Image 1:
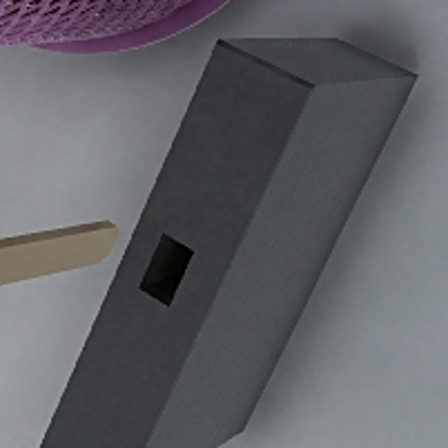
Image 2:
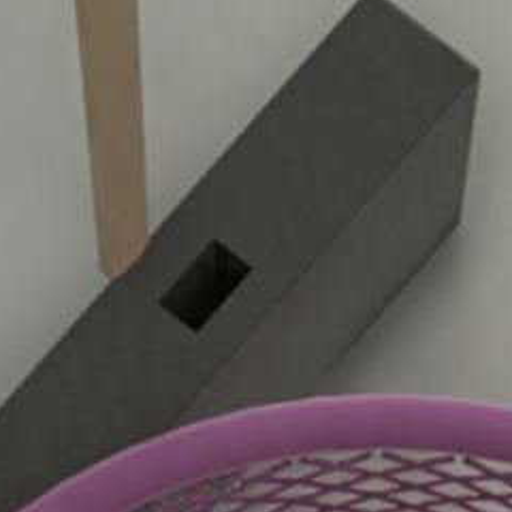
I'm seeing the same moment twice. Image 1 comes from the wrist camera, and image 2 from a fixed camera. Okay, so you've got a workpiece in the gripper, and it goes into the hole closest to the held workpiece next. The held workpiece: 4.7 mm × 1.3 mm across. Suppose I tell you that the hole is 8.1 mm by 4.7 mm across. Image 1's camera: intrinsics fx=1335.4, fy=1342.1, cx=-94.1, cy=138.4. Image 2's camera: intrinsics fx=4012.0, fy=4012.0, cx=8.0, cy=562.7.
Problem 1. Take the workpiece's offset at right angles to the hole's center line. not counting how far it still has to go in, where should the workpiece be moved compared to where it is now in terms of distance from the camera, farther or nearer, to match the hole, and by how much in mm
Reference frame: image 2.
farther, 5.1 mm

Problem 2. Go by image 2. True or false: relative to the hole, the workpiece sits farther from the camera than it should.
False

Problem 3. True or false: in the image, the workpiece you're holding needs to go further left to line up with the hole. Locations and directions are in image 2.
False

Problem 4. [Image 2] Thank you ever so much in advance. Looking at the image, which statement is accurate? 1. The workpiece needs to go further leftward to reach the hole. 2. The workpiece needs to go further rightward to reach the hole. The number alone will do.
2

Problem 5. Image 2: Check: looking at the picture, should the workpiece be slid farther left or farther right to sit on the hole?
Farther right

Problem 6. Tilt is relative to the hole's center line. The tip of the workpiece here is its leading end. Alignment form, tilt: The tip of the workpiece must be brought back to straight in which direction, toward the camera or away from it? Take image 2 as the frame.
The tip must be brought back 1.9° toward the camera.

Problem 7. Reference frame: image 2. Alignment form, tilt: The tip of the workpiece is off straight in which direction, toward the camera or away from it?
The tip is off straight by 1.9° away from the camera.

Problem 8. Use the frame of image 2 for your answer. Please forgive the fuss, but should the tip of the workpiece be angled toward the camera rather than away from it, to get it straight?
Yes
